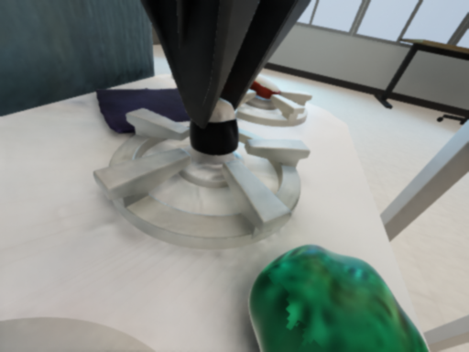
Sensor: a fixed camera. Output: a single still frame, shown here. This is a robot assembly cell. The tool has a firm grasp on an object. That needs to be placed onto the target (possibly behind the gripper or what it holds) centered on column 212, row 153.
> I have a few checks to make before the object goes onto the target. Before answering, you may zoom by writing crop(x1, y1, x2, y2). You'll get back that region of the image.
crop(150, 90, 270, 210)
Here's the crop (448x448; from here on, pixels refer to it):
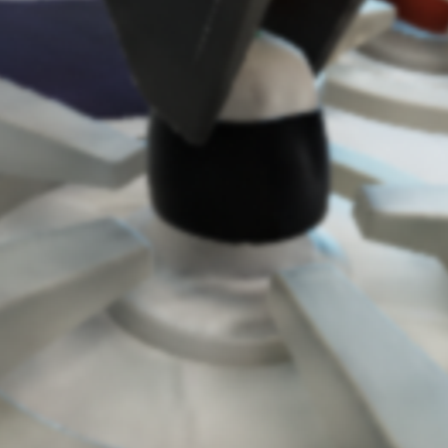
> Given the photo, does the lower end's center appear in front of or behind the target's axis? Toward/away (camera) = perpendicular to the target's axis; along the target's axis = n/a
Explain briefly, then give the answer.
Lower end at (234, 208), target at (234, 239)
Gap along the axis ≈ 10.3 mm
Pushed straight on, it lands at (229, 257)
Its miss has a component of 18.5 px toward the viewer
Scale that way ≈ 2.96 px/mm
Offset = 18.5 / 2.96 = 6.2 mm
Final answer: in front
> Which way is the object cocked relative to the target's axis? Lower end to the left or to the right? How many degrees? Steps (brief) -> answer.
Lower end at (234, 208)
20 mm back along its center line: (234, 91)
If it were straight, that would be at (247, 98)
The difference has a component of 13.4 px to the left
At about 6.34 px/mm, that's 13.4 / 6.34 = 2.1 mm
Its upper end leans asin(2.1 / 20) = 6° that way, so its lower end points to the right
Final answer: 6 degrees right
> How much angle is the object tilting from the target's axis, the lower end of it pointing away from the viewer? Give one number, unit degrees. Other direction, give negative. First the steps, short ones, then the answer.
If it were straight, the object would be seen about 60° from end-on
It's seen about 68° from end-on
Its upper end leans 68 - 60 = 8° away from the viewer, so its lower end points toward the viewer
Final answer: -8
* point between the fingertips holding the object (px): (225, 93)
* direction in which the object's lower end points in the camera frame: [-0.05, 0.86, 0.50]
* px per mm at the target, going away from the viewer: 2.9
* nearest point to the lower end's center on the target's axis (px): (239, 191)
